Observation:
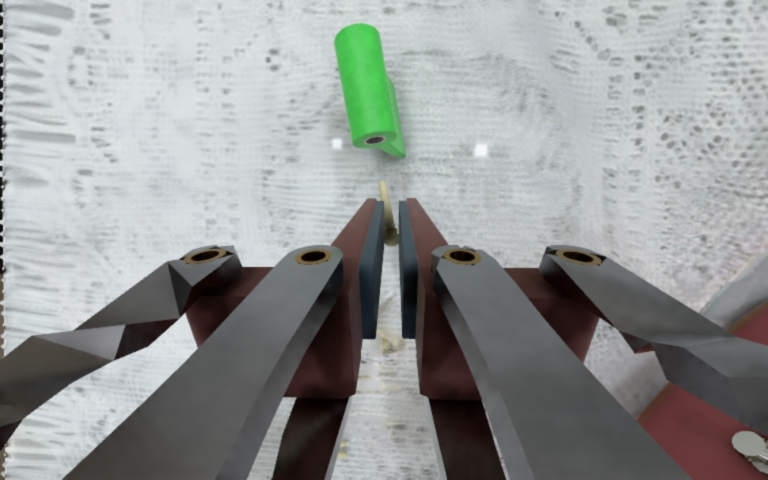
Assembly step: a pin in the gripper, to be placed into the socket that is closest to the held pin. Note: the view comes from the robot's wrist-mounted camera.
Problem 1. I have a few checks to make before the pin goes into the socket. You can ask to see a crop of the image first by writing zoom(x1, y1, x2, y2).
zoom(290, 110, 450, 270)
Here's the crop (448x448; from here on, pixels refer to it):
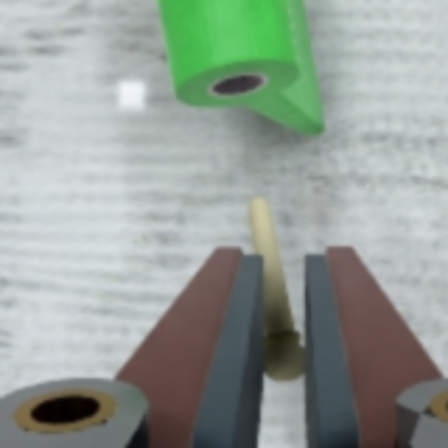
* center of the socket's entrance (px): (237, 85)
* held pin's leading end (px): (257, 200)
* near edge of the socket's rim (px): (236, 76)
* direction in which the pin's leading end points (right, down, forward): [-0.16, -0.97, 0.18]
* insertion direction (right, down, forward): [-0.18, -0.98, -0.05]
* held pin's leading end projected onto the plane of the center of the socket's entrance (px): (237, 89)
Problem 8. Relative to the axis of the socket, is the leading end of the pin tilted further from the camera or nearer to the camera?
further
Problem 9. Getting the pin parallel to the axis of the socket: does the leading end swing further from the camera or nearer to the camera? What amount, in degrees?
13 deg nearer
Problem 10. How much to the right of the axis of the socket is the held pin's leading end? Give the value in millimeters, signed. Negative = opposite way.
0
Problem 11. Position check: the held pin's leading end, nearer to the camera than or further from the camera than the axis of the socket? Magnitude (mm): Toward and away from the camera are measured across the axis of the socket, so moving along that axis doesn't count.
2 mm further
